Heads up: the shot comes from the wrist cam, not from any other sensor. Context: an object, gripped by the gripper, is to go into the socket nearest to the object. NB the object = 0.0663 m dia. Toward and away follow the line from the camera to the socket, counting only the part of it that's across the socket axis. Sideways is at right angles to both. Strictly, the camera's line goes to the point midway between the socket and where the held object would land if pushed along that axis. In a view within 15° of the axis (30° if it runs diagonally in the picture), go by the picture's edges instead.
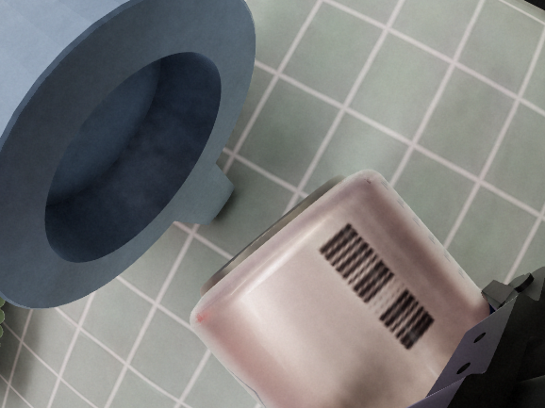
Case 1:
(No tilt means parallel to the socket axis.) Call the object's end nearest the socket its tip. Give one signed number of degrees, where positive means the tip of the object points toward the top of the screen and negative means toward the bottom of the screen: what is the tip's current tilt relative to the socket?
15
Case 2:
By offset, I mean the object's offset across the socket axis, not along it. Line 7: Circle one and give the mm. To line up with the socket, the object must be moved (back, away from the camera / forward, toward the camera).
Forward, toward the camera, 3.9 mm
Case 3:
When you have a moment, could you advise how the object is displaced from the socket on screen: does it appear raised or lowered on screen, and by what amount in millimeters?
Raised, 6.0 mm
